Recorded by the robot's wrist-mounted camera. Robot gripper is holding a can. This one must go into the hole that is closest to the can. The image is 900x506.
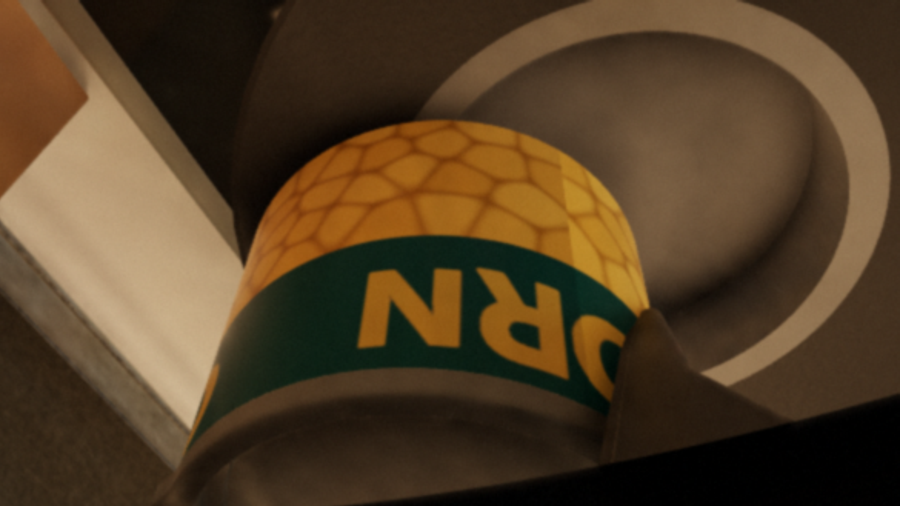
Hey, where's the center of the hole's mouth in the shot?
(616,237)
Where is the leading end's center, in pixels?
(437,293)
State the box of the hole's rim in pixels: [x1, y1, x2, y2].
[410, 31, 849, 389]
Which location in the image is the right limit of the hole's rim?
(847,219)
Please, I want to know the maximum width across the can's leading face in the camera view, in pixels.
389 px
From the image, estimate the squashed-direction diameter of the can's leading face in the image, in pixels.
304 px
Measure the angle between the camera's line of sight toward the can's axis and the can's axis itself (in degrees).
38°
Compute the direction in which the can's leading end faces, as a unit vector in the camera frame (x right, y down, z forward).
[0.14, -0.65, 0.74]
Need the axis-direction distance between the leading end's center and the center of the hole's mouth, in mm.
3.6 mm
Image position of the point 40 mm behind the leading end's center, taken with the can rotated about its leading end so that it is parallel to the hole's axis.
(423,466)
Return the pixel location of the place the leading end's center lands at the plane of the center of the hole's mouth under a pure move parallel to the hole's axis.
(438,281)
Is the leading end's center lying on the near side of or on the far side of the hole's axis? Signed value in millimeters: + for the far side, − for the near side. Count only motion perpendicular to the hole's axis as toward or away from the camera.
6.3
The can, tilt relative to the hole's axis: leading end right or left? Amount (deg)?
left, 1°
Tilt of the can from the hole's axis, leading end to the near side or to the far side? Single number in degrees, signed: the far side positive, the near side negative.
-3
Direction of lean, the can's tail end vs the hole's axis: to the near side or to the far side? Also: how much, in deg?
far side, 3°
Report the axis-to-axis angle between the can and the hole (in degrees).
3°
